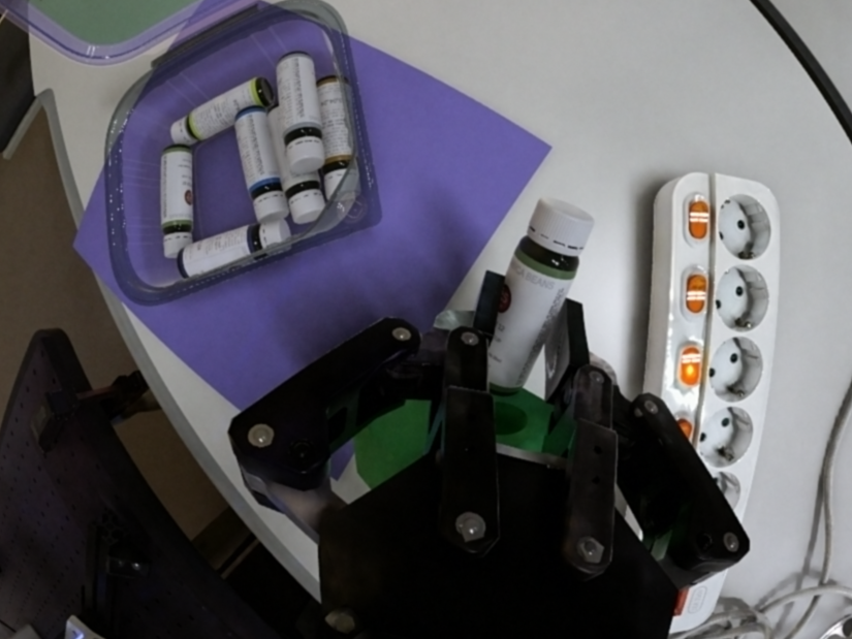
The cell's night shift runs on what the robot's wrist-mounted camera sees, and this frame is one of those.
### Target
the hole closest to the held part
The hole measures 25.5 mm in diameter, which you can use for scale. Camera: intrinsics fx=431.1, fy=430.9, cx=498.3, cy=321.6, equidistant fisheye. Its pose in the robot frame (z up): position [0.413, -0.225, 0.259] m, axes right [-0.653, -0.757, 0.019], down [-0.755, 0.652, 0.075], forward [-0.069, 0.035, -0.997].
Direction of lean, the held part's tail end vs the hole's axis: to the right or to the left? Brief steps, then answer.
Leading end at (495, 380)
50 mm back along its center line: (538, 279)
If it were straight, that would be at (504, 265)
The difference has a component of 34.1 px to the right
At about 2.64 px/mm, that's 34.1 / 2.64 = 12.9 mm
Its tail end leans asin(12.9 / 50) = 15° that way, so its leading end points to the left
Answer: right

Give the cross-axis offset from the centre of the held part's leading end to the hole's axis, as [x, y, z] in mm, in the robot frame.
[-3.5, 0.8, 10.5]

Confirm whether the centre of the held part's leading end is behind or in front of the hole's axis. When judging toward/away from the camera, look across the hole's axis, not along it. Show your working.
Leading end at (495, 380), hole at (497, 417)
Gap along the axis ≈ 11.6 mm
Pushed straight in, it lands at (493, 403)
Its miss has a component of 13.3 px away from the viewer
Scale that way ≈ 1.23 px/mm
Offset = 13.3 / 1.23 = 10.8 mm
Answer: behind

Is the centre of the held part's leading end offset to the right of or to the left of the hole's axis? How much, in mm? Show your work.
Leading end at (495, 380), hole at (497, 417)
Gap along the axis ≈ 11.6 mm
Pushed straight in, it lands at (493, 403)
Its miss has a component of 5.3 px to the left
Scale that way ≈ 2.34 px/mm
Offset = 5.3 / 2.34 = 2.3 mm
Answer: left, 2.3 mm

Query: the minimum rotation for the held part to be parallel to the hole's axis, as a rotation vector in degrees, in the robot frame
[4, 10, 14]

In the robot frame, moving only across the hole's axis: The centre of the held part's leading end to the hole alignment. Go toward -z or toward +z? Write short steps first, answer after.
Move to the right ≈ 2.3 mm, along [-0.71, -0.70, 0.04]
Move away from the viewer ≈ -10.8 mm, along [0.17, -0.22, -0.96]
z: 2.3 × 0.04 + -10.8 × -0.96 = 10.5 mm
Answer: +z

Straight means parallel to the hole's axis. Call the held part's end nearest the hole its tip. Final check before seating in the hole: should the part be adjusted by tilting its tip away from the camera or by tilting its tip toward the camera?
It should be adjusted by tilting its tip 9° toward the camera.

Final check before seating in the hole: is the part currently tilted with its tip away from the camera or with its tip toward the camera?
It is tilted with its tip 9° away from the camera.

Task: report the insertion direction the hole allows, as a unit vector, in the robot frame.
[-0.68, 0.68, -0.28]

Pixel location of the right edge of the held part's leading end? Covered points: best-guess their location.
(520, 388)

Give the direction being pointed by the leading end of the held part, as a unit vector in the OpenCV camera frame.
[-0.32, 0.82, 0.48]
